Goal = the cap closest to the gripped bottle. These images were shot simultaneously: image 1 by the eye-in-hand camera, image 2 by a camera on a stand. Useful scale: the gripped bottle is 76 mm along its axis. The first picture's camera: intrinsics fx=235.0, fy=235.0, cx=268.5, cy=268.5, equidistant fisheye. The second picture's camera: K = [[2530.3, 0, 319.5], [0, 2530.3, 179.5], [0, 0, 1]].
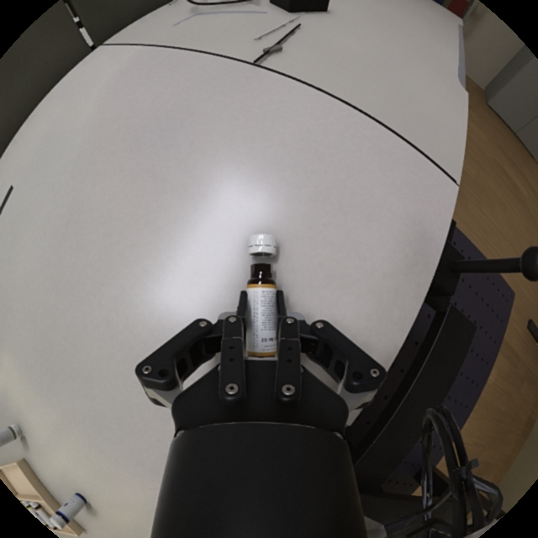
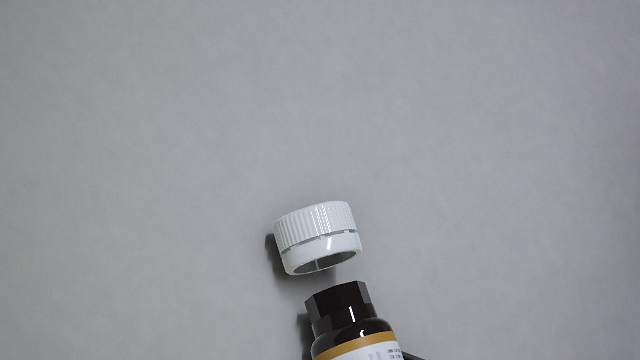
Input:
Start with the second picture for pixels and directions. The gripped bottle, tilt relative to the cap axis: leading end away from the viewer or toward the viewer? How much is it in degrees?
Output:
away, 1.5°

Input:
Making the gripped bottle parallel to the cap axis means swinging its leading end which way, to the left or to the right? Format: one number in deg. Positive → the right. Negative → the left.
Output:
1.9
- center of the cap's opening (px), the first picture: (262, 254)
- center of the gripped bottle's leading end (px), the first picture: (261, 265)
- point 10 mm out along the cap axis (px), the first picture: (261, 266)
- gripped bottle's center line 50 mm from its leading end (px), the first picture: (261, 327)
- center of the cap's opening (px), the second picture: (324, 262)
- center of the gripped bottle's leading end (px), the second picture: (334, 291)
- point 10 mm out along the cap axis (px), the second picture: (335, 295)
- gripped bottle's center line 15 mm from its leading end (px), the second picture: (351, 341)
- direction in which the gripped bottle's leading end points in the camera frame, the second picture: [-0.32, -0.92, 0.23]
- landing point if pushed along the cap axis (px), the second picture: (325, 262)
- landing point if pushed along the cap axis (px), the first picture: (262, 254)
